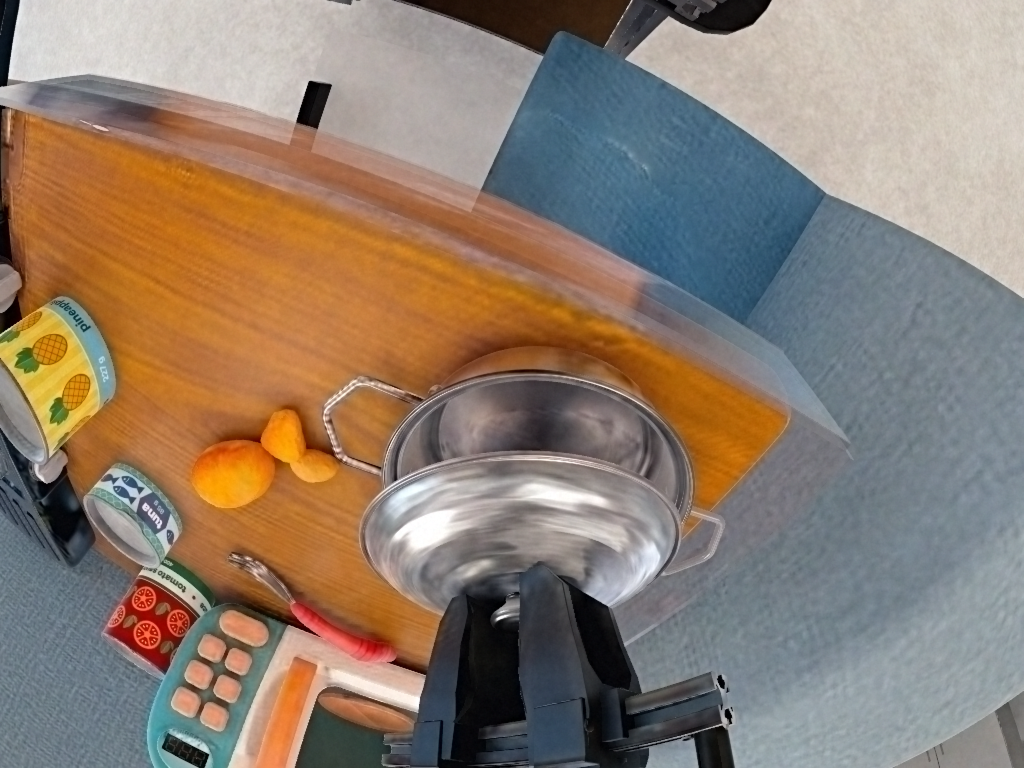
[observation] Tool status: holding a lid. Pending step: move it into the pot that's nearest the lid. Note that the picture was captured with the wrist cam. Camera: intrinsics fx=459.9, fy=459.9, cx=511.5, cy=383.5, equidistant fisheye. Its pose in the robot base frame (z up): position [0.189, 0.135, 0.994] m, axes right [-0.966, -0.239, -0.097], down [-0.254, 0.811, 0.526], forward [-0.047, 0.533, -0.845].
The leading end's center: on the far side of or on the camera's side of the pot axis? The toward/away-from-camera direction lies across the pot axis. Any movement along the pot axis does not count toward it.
Far side

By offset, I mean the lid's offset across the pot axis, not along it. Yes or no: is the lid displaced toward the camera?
No
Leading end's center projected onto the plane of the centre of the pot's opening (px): x=525, y=517
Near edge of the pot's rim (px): x=548, y=377
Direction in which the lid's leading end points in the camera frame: [0.00, -0.62, 0.78]

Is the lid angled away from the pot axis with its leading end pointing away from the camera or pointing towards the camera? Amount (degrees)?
Towards, 6 degrees
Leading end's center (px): x=522, y=553

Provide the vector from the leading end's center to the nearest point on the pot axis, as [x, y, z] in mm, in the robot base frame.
[-2.0, -4.8, 0.0]
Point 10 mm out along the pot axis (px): x=533, y=533
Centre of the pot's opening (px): x=535, y=509
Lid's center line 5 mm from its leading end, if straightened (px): x=520, y=567

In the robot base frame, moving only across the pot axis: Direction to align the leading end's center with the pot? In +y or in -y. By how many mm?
-y, 4.8 mm

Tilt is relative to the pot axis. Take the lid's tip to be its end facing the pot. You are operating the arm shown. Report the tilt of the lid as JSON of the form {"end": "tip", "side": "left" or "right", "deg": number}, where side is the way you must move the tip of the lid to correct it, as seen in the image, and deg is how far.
{"end": "tip", "side": "right", "deg": 6}

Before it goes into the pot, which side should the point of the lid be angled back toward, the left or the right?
It should be angled back toward the right.

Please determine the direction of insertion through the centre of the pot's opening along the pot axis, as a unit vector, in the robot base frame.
[0.00, 0.00, -1.00]
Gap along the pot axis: 14.6 mm
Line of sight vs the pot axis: 48 degrees
